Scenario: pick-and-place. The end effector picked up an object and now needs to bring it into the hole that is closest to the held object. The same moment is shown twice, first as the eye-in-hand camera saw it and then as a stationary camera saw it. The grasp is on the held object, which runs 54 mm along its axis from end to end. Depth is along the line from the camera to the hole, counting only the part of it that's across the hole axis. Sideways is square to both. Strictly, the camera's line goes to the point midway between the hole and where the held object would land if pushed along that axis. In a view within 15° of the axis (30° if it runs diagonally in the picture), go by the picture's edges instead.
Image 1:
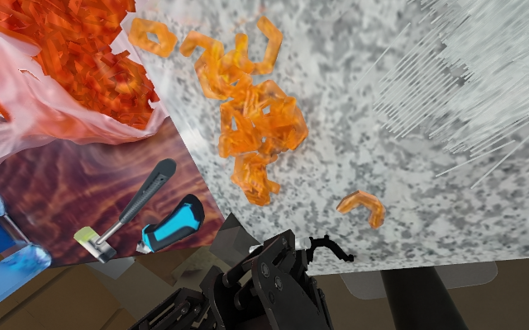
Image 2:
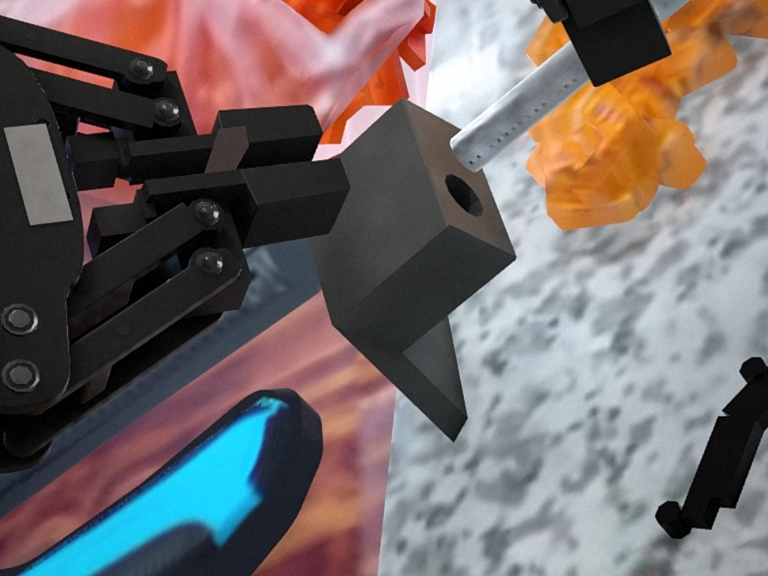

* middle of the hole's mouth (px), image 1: (253, 251)
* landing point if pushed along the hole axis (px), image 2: (446, 171)
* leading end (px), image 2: (464, 155)

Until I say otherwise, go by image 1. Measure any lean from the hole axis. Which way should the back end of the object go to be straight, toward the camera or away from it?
Toward the camera, by 2°.
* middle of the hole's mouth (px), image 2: (464, 195)
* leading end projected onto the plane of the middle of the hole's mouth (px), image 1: (248, 251)
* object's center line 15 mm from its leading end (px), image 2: (522, 108)
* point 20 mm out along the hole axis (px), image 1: (270, 248)
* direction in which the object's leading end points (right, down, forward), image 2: [-0.70, 0.55, 0.45]
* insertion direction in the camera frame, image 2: [-0.68, 0.58, 0.46]
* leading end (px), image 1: (252, 251)
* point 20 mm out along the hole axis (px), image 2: (538, 131)

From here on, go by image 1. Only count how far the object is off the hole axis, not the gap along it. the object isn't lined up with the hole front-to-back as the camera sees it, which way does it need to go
back, away from the camera

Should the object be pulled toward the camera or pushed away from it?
pushed

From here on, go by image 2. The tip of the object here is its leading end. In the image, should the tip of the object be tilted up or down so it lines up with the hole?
down
